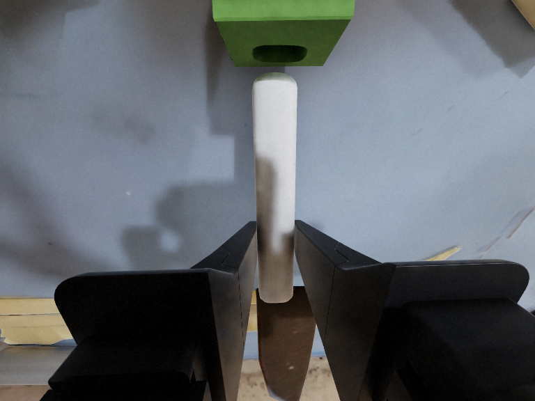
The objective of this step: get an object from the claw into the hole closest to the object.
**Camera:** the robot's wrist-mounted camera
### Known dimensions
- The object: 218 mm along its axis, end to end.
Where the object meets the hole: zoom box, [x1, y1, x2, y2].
[120, 0, 380, 260]
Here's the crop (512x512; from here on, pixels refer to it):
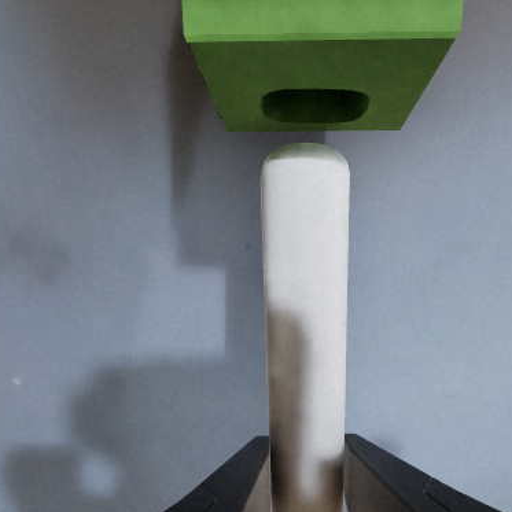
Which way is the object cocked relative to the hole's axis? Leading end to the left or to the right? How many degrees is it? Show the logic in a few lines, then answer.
Leading end at (304, 144)
50 mm back along its center line: (305, 366)
If it were straight, that would be at (303, 367)
The difference has a component of 2.3 px to the right
At about 3.94 px/mm, that's 2.3 / 3.94 = 0.6 mm
Its back end leans asin(0.6 / 50) = 1° that way, so its leading end points to the left
Answer: 1 degree left
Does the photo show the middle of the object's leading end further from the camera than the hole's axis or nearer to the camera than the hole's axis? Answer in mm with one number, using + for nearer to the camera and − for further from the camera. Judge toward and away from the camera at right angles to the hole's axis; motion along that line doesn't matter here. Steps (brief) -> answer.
Leading end at (304, 144), hole at (314, 107)
Gap along the axis ≈ 2.7 mm
Pushed straight in, it lands at (304, 130)
Its miss has a component of 23.1 px further from the camera
Scale that way ≈ 2.1 px/mm
Offset = 23.1 / 2.1 = 11.0 mm
Answer: -11.0
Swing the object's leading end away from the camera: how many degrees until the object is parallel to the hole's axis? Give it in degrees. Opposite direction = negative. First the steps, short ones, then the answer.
If it were straight, the object would be seen about 72° from end-on
It's seen about 73° from end-on
Its back end leans 73 - 72 = 1° further from the camera, so its leading end points nearer to the camera
Answer: 1
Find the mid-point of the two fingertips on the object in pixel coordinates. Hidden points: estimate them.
(300, 452)
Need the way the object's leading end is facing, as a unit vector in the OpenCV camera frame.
[-0.01, -0.97, -0.26]
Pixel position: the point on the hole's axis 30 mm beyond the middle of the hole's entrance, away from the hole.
(312, 270)
